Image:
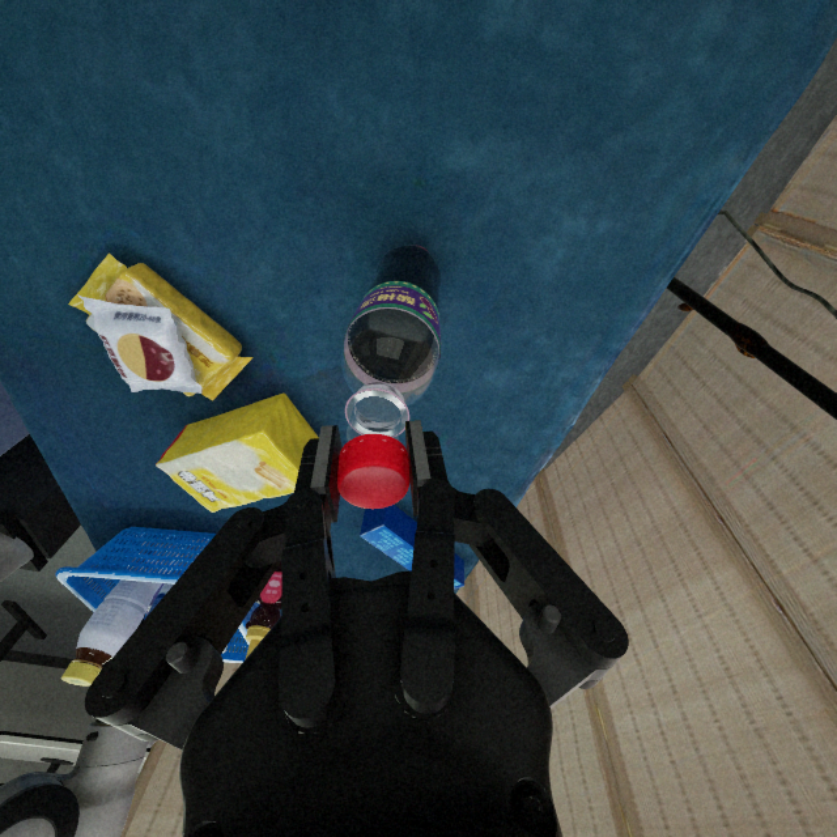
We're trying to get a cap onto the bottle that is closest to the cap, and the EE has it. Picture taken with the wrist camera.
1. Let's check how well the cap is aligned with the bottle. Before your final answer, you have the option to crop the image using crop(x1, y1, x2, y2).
crop(320, 390, 460, 530)
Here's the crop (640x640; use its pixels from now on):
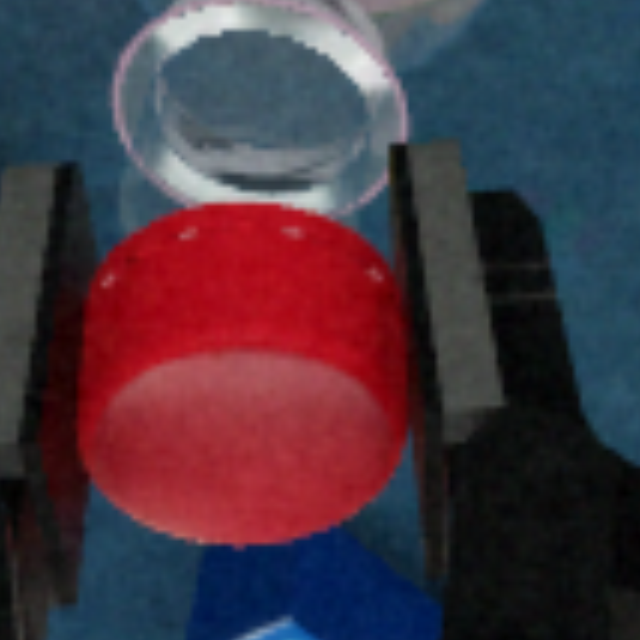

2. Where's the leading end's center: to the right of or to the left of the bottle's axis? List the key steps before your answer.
Leading end at [245, 317], bottle at [236, 218]
Gap along the axis ≈ 14.0 mm
Pushed straight on, it lands at [265, 220]
Its miss has a component of 28.5 px right
Scale that way ≈ 9.68 px/mm
Offset = 28.5 / 9.68 = 2.9 mm
Answer: right
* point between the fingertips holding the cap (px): [242, 264]
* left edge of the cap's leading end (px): [86, 300]
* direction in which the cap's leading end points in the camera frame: [-0.08, -0.63, 0.77]
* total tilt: 8°
